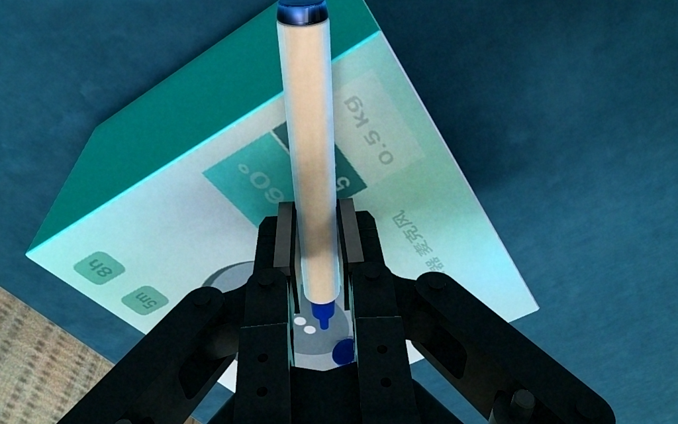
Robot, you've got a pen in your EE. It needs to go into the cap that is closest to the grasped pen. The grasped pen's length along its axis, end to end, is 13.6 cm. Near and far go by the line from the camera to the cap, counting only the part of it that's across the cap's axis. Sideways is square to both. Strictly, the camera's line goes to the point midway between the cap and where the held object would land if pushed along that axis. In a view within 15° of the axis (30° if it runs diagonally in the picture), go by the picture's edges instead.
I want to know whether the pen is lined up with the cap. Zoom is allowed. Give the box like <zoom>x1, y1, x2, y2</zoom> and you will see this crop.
<zoom>250, 260, 380, 390</zoom>
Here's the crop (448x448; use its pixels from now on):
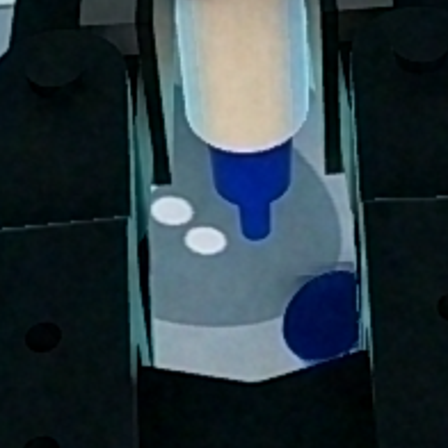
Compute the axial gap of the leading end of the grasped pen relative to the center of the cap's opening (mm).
24
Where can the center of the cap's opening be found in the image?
[328, 315]
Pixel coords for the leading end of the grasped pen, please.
[256, 228]
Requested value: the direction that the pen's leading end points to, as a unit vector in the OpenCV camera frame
[0.03, 0.80, 0.60]
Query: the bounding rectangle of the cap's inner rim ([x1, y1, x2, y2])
[285, 273, 372, 358]
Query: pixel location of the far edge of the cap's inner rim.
[306, 285]
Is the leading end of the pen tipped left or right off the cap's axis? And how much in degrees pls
20° left
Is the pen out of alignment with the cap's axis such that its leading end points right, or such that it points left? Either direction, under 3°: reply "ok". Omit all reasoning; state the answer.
Left
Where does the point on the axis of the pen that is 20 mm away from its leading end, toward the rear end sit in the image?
[248, 120]
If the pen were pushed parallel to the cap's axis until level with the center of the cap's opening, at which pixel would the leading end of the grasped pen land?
[329, 327]
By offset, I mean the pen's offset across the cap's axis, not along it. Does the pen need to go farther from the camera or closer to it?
Farther from the camera, by 2 mm.
